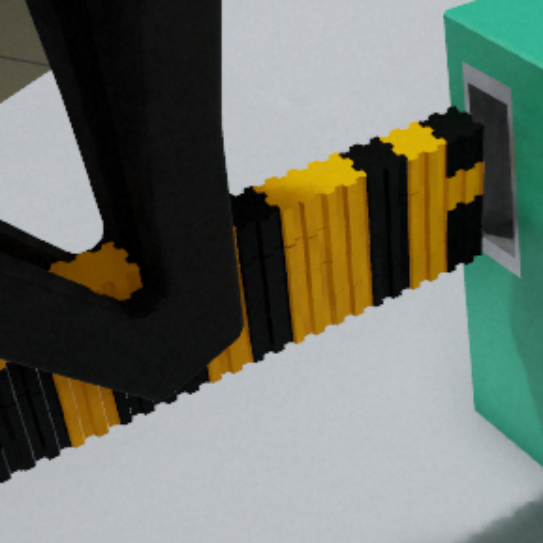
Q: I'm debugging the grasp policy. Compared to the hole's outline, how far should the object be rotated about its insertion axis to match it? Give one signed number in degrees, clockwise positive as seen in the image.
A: -9°
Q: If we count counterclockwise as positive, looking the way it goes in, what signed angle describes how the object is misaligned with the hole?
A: -9°
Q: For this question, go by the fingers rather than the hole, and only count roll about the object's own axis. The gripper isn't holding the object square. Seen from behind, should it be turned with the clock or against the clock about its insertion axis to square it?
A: It should be turned against the clock.
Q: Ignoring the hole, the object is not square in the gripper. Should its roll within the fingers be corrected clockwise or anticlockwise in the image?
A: Anticlockwise
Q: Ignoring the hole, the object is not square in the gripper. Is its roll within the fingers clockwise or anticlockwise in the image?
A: Clockwise
